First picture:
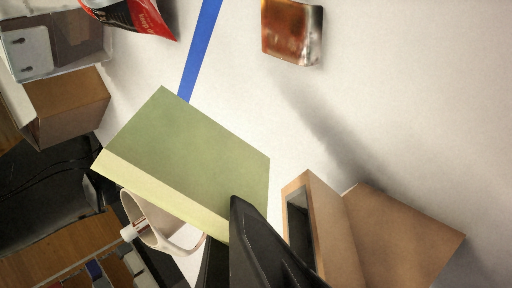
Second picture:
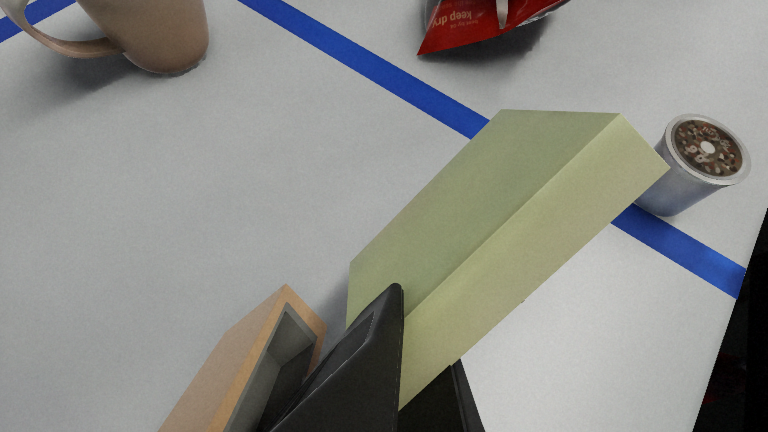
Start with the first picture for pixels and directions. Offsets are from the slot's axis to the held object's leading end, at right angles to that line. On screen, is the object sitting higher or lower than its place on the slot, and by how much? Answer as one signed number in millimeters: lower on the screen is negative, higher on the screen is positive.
+4.3 mm
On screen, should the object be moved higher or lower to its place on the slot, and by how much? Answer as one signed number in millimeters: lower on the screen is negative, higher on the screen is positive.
-4.3 mm
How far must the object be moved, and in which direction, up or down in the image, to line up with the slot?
4.3 mm down
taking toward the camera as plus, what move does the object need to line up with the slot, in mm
+3.3 mm
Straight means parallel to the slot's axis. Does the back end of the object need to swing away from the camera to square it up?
No
